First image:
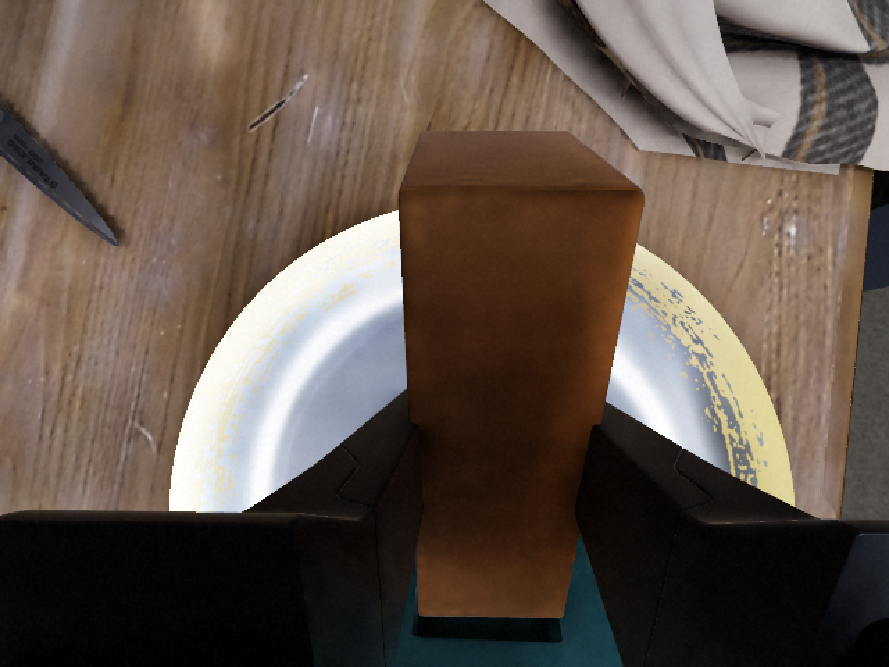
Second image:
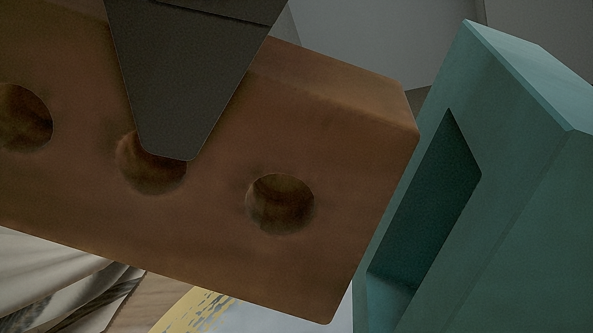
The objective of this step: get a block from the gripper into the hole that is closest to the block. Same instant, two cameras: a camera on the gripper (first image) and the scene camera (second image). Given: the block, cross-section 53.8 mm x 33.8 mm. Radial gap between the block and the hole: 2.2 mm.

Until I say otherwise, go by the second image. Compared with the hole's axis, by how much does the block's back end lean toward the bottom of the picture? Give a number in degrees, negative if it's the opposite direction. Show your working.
Leading end at (367, 202)
50 mm back along its center line: (170, 136)
If it were straight, that would be at (170, 137)
The difference has a component of 0.6 px toward the top of the picture
At about 4.2 px/mm, that's 0.6 / 4.2 = 0.1 mm
Its back end leans asin(0.1 / 50) = 0° that way
Final answer: 0
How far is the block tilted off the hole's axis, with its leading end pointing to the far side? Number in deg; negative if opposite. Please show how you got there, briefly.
If it were straight, the block would be seen about 77° from end-on
It's seen about 77° from end-on
Its back end leans 77 - 77 = 0°
Final answer: 0
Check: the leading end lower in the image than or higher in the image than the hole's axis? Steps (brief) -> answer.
Leading end at (367, 202), hole at (410, 234)
Gap along the axis ≈ 13.7 mm
Pushed straight in, it lands at (419, 219)
Its miss has a component of 17.7 px toward the top of the picture
Scale that way ≈ 4.01 px/mm
Offset = 17.7 / 4.01 = 4.4 mm
Final answer: Higher
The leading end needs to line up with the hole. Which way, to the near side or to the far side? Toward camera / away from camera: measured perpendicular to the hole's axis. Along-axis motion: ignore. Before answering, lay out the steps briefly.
The second image: leading end at (367, 202), hole at (410, 234)
The first image: leading end at (484, 524), hole at (483, 541)
Let g be the gap along the axis, d the offset away from the second image's camera, and s the offset downward in the second image
s ≈ -4.4 mm
In the second image it looks 12.1 mm out along the axis: 0.95 g + 0.31 d + 0.01 s = 12.1
In the first image it looks 0.0 mm across the axis (right is positive): 0.83 d - 0.56 s = 0.0
Solving: g = 13.8 mm, d = -3.0 mm
Final answer: Far side
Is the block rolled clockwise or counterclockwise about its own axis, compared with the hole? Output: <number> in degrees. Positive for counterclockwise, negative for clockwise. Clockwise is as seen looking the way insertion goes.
+1
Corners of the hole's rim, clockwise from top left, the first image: (427, 469), (536, 472), (562, 643), (411, 636)
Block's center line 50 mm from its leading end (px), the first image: (492, 377)
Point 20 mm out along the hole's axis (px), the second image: (336, 210)
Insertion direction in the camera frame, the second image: [0.95, 0.31, 0.07]
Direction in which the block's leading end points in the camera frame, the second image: [0.95, 0.32, 0.08]
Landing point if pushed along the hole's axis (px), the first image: (482, 556)
